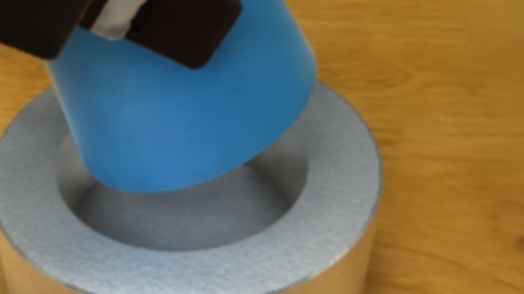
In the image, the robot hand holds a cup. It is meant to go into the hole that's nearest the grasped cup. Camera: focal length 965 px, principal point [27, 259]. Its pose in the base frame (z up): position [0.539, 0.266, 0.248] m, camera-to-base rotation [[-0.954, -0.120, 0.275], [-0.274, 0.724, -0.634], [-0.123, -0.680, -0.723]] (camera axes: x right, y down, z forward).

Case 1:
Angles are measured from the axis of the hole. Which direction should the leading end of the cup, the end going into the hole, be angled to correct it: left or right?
left
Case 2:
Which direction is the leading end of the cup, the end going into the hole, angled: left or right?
right
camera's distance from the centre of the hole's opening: 31.4 cm
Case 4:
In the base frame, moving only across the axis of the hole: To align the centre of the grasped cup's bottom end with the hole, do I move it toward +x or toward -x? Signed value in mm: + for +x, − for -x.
+2.9
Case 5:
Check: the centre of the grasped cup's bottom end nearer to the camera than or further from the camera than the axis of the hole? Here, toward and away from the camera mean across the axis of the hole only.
further
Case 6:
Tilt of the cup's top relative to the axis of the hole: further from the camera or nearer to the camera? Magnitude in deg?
1.8 degrees further
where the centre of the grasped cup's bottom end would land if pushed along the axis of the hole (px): [193, 141]
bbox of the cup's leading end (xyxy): [82, 24, 317, 193]
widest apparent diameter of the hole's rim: 253 px
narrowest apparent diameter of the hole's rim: 166 px
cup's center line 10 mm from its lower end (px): [181, 80]
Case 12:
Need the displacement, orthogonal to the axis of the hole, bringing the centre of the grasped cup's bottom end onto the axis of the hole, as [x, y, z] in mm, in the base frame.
[2.9, 9.9, 0.0]
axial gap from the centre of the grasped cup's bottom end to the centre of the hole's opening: 15.3 mm
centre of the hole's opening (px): [179, 161]
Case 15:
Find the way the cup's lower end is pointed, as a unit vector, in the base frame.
[-0.36, -0.03, -0.93]
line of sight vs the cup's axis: 56.1 degrees
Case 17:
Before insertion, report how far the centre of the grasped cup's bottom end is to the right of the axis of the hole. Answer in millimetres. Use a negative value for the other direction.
+4.6
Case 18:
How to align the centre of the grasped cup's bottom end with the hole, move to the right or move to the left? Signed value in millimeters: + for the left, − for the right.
+4.6
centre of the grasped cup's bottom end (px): [193, 104]
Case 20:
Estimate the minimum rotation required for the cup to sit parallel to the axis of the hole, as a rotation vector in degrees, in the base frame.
[2, -21, 0]
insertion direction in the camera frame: [0.12, 0.68, 0.72]
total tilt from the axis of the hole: 20.9 degrees
